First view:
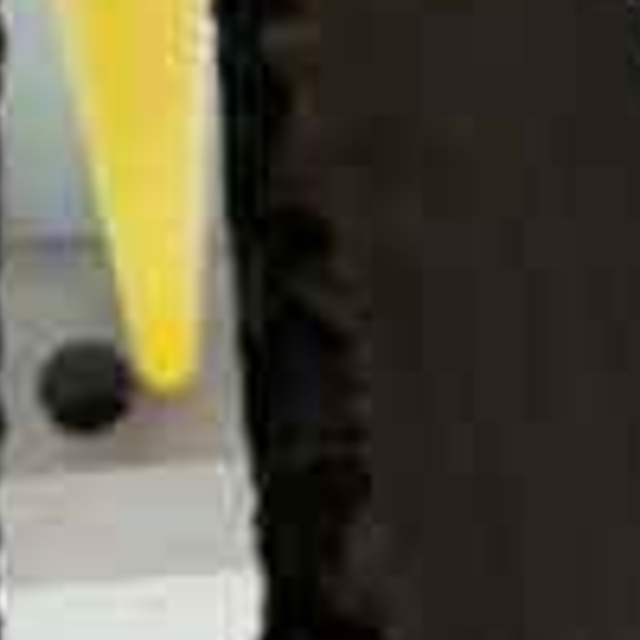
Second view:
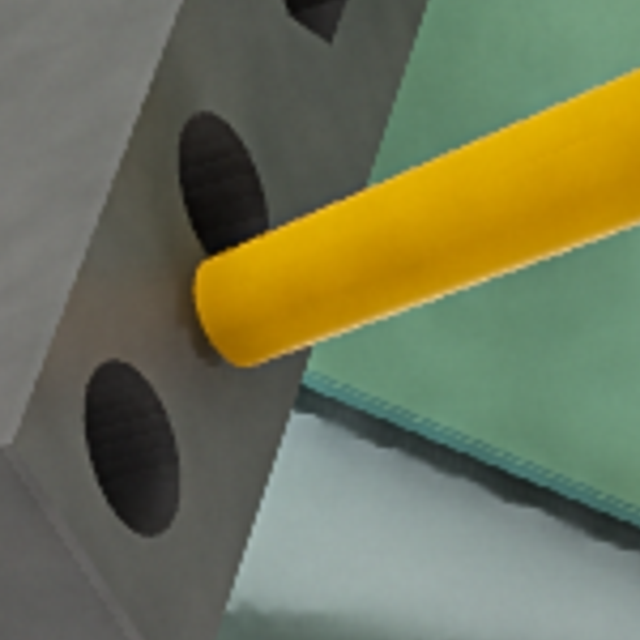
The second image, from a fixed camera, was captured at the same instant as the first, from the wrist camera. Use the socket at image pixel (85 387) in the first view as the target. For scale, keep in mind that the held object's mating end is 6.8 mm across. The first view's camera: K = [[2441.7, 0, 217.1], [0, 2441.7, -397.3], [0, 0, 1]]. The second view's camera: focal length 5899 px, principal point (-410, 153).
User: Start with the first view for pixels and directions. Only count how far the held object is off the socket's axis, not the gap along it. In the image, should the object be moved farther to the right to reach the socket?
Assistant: No

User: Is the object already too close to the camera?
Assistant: No

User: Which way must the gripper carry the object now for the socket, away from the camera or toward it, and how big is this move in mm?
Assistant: Toward the camera, 1.8 mm.

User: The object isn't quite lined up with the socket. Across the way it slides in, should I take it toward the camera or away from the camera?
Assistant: toward

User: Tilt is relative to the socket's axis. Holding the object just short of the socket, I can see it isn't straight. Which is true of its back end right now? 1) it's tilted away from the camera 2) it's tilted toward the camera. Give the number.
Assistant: 2

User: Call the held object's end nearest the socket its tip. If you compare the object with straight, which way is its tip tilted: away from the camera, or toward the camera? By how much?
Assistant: Away from the camera, 6 degrees
